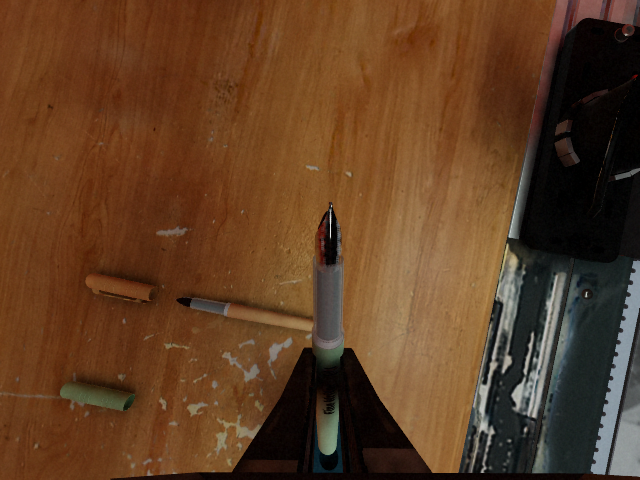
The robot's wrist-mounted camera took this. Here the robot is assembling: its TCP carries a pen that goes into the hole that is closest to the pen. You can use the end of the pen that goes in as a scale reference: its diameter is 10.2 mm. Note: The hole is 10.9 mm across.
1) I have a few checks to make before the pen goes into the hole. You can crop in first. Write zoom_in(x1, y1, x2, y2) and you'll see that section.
zoom_in(270, 380, 370, 480)
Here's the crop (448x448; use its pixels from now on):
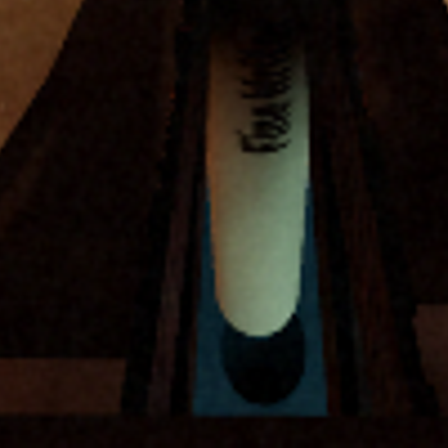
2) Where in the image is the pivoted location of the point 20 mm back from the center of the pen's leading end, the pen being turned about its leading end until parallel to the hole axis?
(257, 212)
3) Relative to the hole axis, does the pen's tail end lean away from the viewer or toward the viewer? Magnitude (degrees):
4° away
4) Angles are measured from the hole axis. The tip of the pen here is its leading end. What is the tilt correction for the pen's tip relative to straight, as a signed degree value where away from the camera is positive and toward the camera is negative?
+4°
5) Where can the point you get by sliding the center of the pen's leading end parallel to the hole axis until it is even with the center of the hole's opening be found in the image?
(257, 368)
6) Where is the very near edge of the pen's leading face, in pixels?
(256, 341)
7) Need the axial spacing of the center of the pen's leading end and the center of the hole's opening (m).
0.025
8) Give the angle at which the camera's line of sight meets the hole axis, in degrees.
16
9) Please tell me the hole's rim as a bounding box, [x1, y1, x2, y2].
[220, 294, 306, 405]
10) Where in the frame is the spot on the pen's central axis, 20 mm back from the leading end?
(257, 195)
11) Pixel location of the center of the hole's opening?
(263, 348)
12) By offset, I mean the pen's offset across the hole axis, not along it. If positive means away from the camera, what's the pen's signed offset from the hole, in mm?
-2 mm
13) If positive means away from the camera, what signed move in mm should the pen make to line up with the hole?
+2 mm
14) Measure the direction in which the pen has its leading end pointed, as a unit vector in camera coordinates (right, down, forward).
[0.01, 0.89, 0.46]
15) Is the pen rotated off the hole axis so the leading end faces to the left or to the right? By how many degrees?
0°
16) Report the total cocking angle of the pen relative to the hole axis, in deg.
4
